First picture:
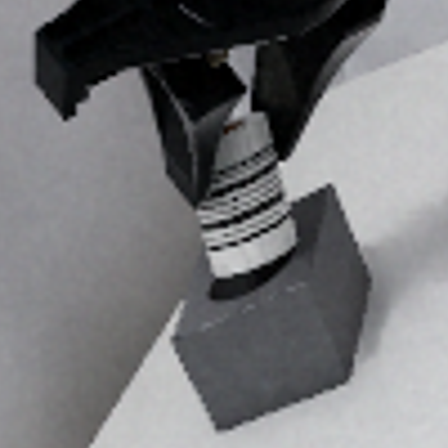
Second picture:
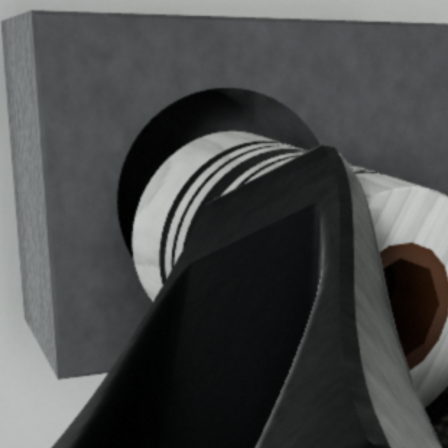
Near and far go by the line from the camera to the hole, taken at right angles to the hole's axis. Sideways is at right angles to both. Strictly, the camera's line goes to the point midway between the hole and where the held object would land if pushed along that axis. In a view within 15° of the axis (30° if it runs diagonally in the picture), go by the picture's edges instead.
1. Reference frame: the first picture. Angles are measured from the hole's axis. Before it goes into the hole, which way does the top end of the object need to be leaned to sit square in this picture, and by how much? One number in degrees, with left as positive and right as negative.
9°

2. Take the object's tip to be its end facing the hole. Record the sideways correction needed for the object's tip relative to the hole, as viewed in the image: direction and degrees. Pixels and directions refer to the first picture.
Right, 9°

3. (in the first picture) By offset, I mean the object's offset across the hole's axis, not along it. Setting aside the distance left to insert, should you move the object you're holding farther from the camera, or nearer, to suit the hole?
Farther

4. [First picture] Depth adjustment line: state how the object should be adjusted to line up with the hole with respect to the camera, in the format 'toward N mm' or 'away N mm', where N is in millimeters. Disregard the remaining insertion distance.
away 3.7 mm

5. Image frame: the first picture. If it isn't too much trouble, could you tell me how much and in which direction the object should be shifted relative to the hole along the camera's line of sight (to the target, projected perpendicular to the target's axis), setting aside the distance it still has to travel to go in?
3.7 mm away from the camera

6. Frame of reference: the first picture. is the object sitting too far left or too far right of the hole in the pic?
too far right

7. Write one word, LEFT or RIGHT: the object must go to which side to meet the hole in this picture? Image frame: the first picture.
LEFT

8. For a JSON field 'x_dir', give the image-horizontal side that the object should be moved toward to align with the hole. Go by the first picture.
left

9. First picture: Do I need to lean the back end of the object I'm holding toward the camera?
Yes.

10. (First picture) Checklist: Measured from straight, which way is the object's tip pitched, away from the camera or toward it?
The tip is pitched 9° toward the camera.
